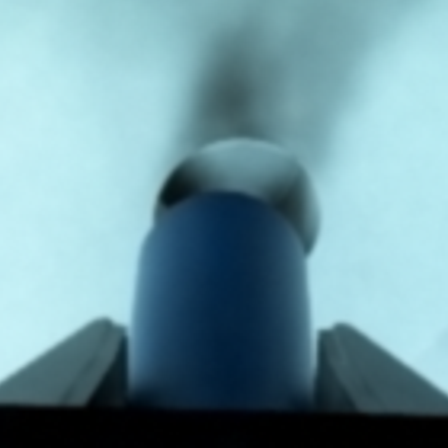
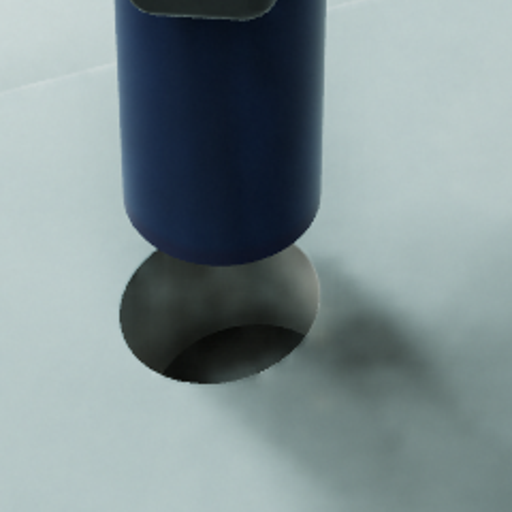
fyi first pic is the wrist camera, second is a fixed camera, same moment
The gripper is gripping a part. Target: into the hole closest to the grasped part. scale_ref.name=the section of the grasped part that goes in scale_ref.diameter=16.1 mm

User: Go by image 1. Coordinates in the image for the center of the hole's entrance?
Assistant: [238, 219]

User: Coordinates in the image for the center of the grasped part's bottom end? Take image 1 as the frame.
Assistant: [222, 272]

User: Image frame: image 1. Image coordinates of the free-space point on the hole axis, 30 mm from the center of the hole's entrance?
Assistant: [277, 397]

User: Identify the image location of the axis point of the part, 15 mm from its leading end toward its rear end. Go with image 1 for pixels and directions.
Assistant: [221, 344]

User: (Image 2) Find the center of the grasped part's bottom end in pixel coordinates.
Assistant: [221, 195]

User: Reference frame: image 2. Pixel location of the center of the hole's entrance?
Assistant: [219, 302]

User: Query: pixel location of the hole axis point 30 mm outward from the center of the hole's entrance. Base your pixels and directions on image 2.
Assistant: [151, 56]

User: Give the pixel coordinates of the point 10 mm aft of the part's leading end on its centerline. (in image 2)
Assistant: [221, 109]

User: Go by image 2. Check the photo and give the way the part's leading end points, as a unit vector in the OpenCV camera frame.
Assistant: [0.04, 0.65, 0.76]

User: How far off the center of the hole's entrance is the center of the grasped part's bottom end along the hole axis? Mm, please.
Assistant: 11.1 mm

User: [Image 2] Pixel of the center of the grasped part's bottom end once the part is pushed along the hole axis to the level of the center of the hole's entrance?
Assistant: [244, 281]

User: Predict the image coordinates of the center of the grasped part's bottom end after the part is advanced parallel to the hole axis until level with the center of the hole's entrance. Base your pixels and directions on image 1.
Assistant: [210, 213]

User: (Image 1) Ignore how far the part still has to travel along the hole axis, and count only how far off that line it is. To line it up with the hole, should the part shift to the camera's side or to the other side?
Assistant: the other side

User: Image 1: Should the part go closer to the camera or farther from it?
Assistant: Farther

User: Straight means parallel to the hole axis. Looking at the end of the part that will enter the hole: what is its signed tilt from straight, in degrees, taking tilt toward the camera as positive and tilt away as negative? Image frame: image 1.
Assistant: -8.2°

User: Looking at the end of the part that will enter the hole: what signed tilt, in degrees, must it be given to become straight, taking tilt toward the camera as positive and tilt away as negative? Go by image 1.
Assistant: 8.2°

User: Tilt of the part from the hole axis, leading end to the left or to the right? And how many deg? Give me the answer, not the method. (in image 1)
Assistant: 4.8° right

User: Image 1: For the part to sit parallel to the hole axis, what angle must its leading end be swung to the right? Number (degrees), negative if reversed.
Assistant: -4.8

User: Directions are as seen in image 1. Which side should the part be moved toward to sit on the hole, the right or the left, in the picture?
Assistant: right

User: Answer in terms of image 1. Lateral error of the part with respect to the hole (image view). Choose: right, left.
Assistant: Left
